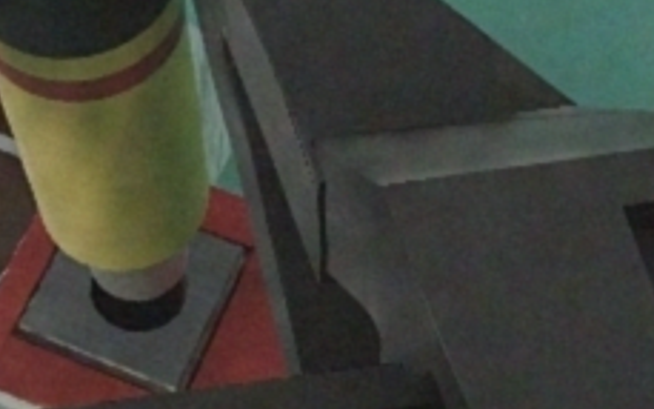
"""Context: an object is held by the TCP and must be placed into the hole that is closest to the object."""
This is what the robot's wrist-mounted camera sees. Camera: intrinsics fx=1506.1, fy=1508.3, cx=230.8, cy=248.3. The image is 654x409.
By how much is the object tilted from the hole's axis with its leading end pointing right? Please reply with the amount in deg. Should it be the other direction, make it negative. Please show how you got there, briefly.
Leading end at (140, 263)
50 mm back along its center line: (96, 74)
If it were straight, that would be at (132, 65)
The difference has a component of 36.3 px left
At about 8.89 px/mm, that's 36.3 / 8.89 = 4.1 mm
Its tail end leans asin(4.1 / 50) = 5° that way, so its leading end points right
So: 5
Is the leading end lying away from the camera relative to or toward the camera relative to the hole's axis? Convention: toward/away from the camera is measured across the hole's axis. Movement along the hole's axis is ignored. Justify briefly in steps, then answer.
Leading end at (140, 263), hole at (138, 287)
Gap along the axis ≈ 13.6 mm
Pushed straight in, it lands at (142, 304)
Its miss has a component of 16.3 px toward the camera
Scale that way ≈ 6.0 px/mm
Offset = 16.3 / 6.0 = 2.7 mm
So: Toward
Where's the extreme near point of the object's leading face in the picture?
(142, 304)
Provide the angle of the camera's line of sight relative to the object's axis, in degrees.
26 deg
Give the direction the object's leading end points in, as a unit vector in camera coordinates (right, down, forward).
[0.05, 0.44, 0.90]
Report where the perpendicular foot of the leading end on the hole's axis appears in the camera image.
(136, 246)
